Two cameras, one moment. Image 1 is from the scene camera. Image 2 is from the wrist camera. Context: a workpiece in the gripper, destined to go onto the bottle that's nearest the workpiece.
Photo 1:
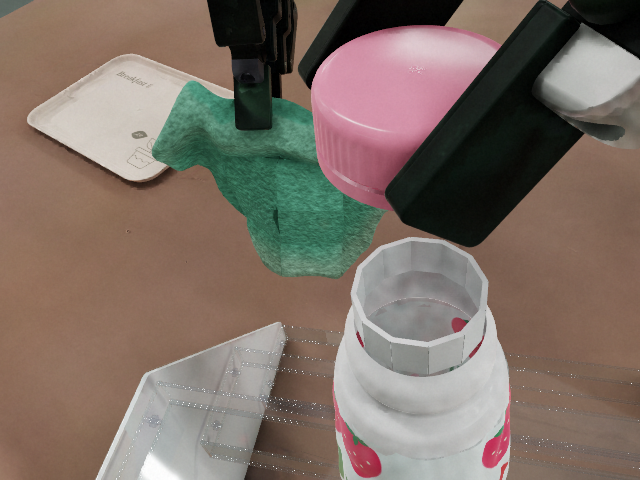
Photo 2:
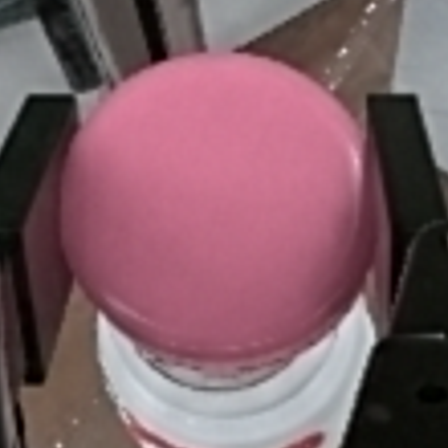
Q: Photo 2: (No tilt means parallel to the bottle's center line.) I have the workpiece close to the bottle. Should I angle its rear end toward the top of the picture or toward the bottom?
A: Top

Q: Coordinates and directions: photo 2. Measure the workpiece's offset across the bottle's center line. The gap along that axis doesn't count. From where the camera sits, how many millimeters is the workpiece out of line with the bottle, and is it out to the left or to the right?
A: 4.9 mm, to the right

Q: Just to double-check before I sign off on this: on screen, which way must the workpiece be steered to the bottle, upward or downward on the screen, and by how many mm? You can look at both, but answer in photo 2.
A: Upward, 1.6 mm
